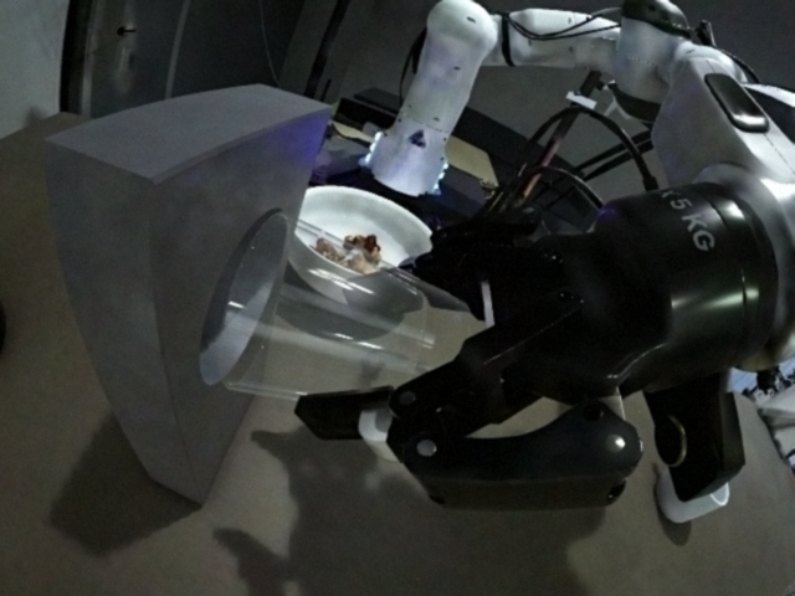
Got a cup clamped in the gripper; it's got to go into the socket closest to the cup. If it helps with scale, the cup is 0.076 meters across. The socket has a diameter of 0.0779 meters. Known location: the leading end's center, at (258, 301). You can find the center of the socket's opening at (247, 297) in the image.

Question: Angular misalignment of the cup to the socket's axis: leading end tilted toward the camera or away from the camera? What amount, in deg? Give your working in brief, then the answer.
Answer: If it were straight, the cup would be seen about 76° from end-on
It's seen about 75° from end-on
Its tail end leans 76 - 75 = 1° toward the camera, so its leading end points away from the camera
=> away, 1°

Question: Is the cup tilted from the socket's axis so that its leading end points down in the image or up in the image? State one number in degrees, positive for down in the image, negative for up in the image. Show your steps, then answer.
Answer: Leading end at (258, 301)
50 mm back along its center line: (372, 336)
If it were straight, that would be at (369, 346)
The difference has a component of 10.5 px up in the image
At about 2.42 px/mm, that's 10.5 / 2.42 = 4.3 mm
Its tail end leans asin(4.3 / 50) = 5° that way, so its leading end points down in the image
=> 5

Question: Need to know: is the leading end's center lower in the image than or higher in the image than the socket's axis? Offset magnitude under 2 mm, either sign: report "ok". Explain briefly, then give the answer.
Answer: Leading end at (258, 301), socket at (247, 297)
Gap along the axis ≈ 4.8 mm
Pushed straight in, it lands at (247, 296)
Its miss has a component of 1.3 px up in the image
Scale that way ≈ 2.41 px/mm
Offset = 1.3 / 2.41 = 0.5 mm
=> ok

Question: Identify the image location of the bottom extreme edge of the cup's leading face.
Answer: (233, 388)

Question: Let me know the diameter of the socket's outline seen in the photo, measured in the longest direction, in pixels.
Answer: 190 px

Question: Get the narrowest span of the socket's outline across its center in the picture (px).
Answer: 53 px

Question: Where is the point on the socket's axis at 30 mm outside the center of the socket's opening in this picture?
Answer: (312, 325)

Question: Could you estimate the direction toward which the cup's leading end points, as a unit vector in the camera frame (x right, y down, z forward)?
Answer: [-0.95, -0.29, -0.12]
